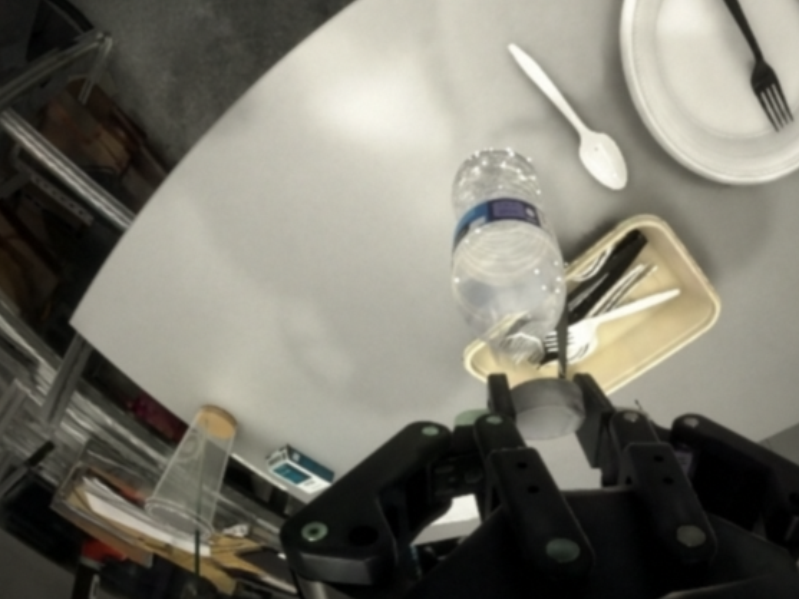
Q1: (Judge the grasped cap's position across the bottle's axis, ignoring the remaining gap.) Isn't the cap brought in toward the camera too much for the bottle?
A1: Yes
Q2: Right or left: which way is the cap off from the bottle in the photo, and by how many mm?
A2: Right, 7.7 mm
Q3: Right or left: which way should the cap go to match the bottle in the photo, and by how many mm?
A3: Left, 7.7 mm
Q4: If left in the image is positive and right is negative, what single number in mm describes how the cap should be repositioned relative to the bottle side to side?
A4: +7.7 mm
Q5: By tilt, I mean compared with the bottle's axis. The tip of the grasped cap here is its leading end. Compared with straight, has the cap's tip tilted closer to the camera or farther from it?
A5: Closer to the camera.
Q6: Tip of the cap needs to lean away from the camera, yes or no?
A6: Yes
